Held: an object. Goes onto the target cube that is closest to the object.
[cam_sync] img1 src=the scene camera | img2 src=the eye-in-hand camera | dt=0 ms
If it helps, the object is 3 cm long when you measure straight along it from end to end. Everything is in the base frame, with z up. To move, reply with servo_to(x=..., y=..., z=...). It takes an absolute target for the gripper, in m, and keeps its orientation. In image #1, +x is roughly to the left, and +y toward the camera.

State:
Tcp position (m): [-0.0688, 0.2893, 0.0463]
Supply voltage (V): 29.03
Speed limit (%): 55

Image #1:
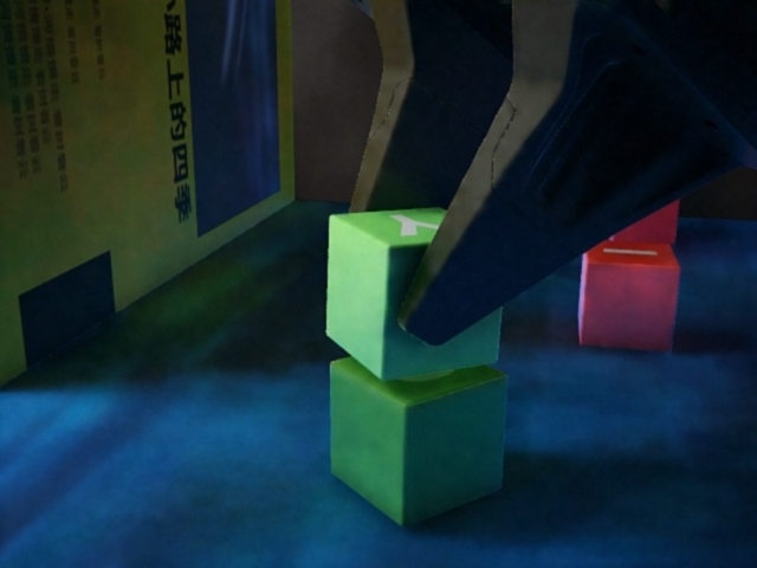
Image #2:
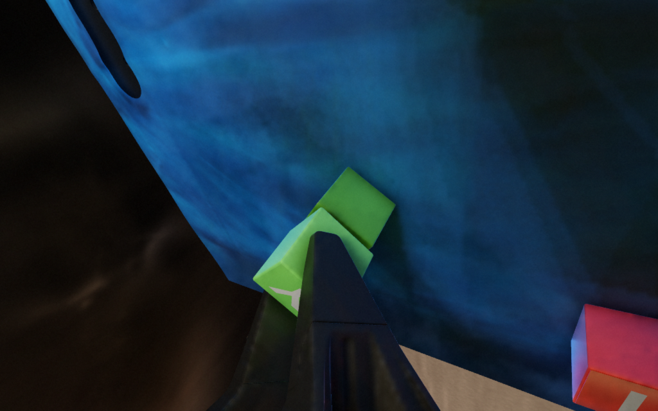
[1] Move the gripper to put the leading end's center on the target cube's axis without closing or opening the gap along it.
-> servo_to(x=-0.0710, y=0.2917, z=0.0463)
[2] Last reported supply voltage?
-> 29.03 V
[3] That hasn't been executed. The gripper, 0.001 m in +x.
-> servo_to(x=-0.0678, y=0.2893, z=0.0463)
